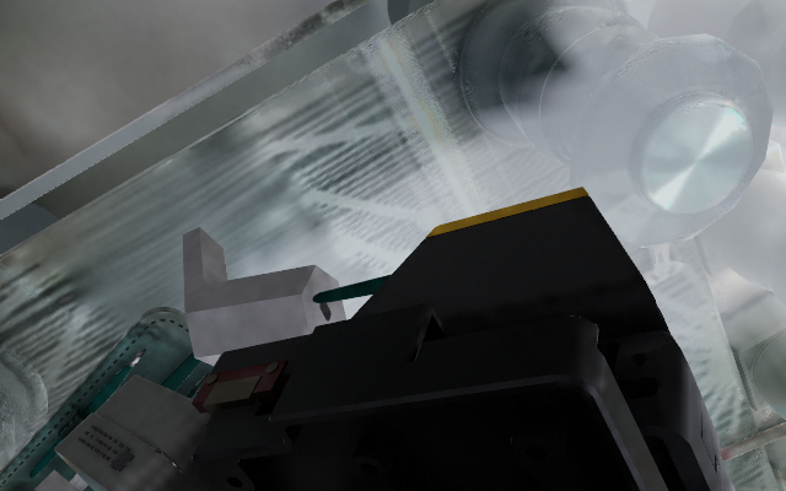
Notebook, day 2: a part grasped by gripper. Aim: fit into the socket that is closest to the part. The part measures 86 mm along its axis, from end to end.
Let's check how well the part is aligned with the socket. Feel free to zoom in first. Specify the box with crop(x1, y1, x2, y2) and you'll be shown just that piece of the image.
crop(260, 220, 420, 380)
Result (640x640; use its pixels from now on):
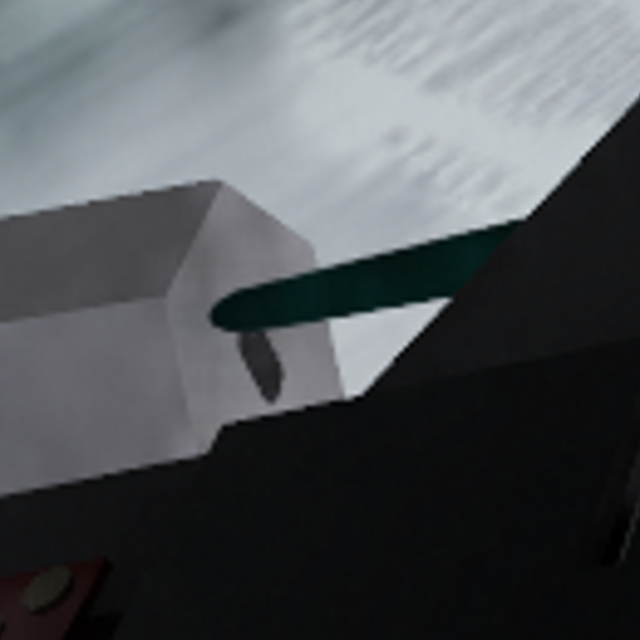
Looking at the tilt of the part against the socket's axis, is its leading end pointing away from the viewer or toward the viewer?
away
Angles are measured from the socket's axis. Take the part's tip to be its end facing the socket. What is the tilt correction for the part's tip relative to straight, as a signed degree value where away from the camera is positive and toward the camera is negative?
-9°
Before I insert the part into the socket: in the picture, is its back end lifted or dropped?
Lifted
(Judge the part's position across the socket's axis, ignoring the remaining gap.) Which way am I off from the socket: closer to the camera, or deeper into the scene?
Closer to the camera.
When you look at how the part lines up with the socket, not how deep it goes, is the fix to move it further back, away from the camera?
Yes
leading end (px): [216, 317]
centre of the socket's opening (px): [261, 358]
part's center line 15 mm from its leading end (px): [379, 281]
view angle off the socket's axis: 61°
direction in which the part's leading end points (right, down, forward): [-0.82, 0.21, 0.53]
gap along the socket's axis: 1.0 mm
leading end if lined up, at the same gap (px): [272, 357]
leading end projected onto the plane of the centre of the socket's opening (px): [205, 319]
